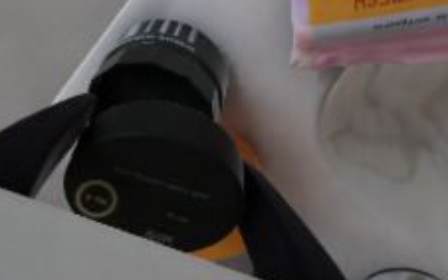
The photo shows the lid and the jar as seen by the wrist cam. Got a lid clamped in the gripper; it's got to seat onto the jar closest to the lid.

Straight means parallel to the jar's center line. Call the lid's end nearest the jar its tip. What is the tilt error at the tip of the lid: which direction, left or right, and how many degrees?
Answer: Left, 7°

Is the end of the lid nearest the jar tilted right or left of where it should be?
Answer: left

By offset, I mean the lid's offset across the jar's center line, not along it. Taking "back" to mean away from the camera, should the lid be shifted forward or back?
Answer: forward

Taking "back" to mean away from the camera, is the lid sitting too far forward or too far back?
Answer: too far back

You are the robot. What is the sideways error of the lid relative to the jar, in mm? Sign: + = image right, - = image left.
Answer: +11.9 mm

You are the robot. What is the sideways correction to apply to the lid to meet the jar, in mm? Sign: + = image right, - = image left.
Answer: -11.9 mm
